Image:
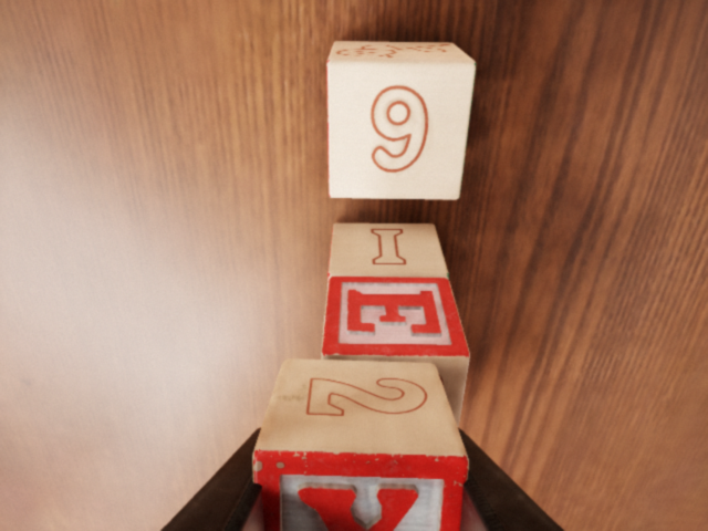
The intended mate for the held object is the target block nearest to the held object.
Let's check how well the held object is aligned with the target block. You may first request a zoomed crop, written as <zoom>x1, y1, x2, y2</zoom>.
<zoom>130, 91, 570, 531</zoom>
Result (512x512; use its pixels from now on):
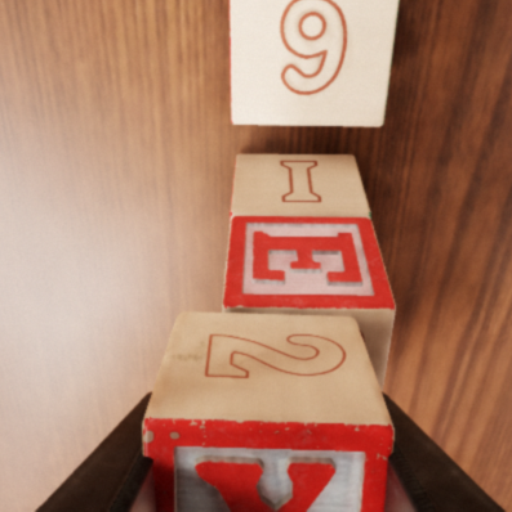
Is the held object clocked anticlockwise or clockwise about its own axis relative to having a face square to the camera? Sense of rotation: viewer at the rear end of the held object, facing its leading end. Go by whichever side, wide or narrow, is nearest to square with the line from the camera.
clockwise
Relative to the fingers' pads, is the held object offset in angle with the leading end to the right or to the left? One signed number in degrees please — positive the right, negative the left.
0
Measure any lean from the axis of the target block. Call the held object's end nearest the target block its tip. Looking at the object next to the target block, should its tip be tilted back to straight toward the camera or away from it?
Its tip should be tilted back toward the camera.
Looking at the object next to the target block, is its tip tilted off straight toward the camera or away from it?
Its tip is tilted off away from the camera.
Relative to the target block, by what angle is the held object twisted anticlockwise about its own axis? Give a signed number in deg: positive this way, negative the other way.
-1
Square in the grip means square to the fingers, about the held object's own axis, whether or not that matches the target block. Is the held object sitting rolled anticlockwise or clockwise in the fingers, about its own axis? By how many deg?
clockwise, 1°
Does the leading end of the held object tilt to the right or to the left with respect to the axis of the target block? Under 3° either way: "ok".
ok
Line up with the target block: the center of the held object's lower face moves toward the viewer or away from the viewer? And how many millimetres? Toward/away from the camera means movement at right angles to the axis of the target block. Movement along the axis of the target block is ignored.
away, 0.4 mm
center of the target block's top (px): [305, 372]
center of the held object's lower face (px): [264, 392]
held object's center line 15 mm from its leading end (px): [264, 448]
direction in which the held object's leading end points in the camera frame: [0.00, -0.25, 0.97]
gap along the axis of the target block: 4.7 mm
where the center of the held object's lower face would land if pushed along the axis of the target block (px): [264, 371]
